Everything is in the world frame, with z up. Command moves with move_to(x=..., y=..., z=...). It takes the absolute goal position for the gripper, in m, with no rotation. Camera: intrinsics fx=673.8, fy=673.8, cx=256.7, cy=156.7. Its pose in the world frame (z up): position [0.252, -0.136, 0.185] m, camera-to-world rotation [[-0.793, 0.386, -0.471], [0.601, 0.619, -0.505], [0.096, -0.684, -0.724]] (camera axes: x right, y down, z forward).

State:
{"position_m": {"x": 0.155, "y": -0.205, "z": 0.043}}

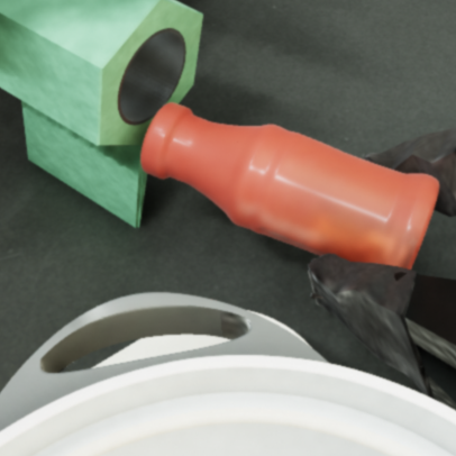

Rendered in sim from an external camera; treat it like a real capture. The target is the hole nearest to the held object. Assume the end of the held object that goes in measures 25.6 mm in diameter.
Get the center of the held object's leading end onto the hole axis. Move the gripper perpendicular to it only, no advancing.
move_to(x=0.146, y=-0.208, z=0.054)
